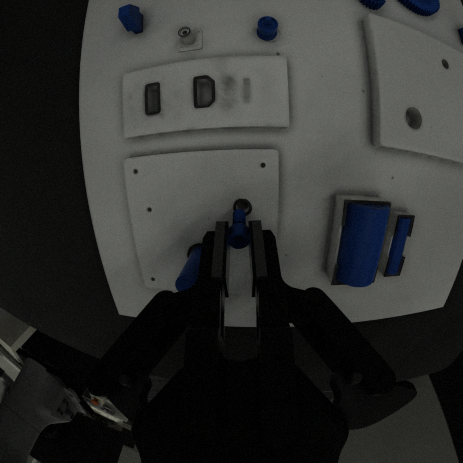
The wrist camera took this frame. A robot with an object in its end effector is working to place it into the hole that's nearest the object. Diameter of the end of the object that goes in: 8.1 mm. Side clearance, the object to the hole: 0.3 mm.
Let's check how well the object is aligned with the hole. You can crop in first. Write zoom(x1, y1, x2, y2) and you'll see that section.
zoom(190, 150, 290, 250)
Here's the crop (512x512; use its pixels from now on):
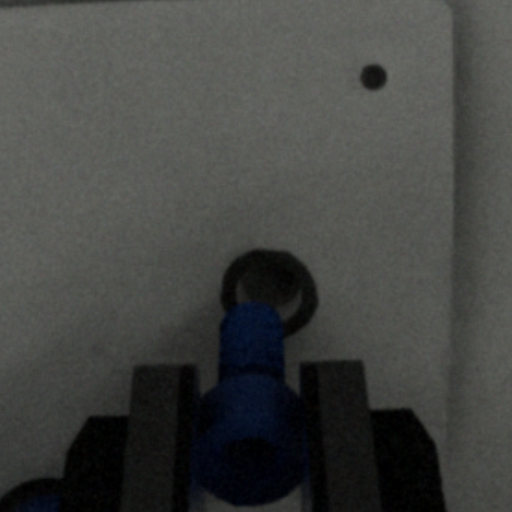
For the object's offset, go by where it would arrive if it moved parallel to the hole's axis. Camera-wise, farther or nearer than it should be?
Farther
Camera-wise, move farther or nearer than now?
Nearer
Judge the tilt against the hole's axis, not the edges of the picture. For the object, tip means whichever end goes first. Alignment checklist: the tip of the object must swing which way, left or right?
right
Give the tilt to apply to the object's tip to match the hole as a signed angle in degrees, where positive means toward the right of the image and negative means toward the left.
+6°
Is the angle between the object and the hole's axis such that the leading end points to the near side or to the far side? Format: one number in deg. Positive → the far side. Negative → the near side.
-14
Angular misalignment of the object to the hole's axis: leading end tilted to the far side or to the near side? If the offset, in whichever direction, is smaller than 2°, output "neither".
Near side
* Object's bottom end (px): [251, 326]
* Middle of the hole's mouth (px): [268, 295]
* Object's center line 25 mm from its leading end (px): [253, 443]
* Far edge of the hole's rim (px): [263, 326]
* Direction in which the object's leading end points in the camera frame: [0.02, -0.58, 0.82]
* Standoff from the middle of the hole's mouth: 7.5 mm
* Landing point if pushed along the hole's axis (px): [254, 310]
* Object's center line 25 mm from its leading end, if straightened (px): [238, 392]
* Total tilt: 15°
